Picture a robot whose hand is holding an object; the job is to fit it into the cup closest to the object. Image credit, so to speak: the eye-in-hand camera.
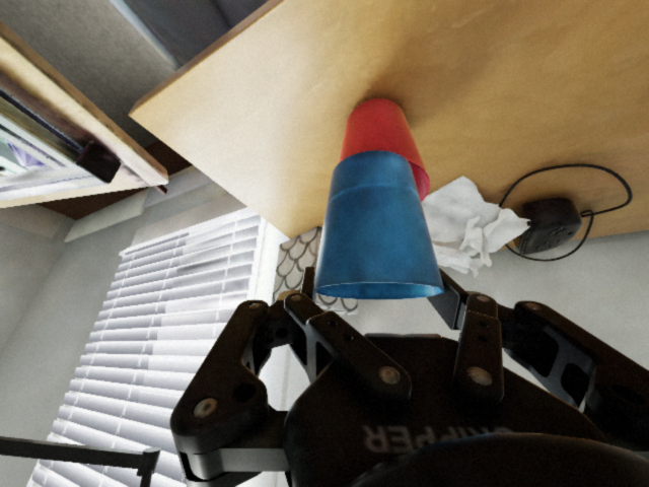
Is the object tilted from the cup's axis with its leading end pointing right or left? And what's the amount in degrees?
1 degree right
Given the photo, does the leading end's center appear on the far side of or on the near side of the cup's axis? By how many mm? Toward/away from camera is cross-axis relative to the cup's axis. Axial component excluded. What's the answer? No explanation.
27.0 mm to the near side
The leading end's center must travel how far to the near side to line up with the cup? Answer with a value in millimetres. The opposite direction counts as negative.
-27.0
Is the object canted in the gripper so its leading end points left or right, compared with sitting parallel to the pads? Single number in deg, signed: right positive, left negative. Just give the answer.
1
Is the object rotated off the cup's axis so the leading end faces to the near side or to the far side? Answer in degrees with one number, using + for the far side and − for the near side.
-8
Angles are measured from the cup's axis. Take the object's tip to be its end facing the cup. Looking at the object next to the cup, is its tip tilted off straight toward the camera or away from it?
Its tip is tilted off toward the camera.
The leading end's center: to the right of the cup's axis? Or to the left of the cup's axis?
left
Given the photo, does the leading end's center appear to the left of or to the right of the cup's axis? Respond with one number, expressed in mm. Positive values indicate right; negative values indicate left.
-6.3
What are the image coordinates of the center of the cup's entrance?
(380, 194)
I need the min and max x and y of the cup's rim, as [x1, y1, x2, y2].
[335, 160, 428, 218]
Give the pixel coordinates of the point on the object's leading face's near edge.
(367, 150)
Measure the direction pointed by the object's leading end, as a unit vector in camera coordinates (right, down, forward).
[0.03, -0.95, 0.33]
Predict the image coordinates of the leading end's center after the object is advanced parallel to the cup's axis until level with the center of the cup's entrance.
(370, 172)
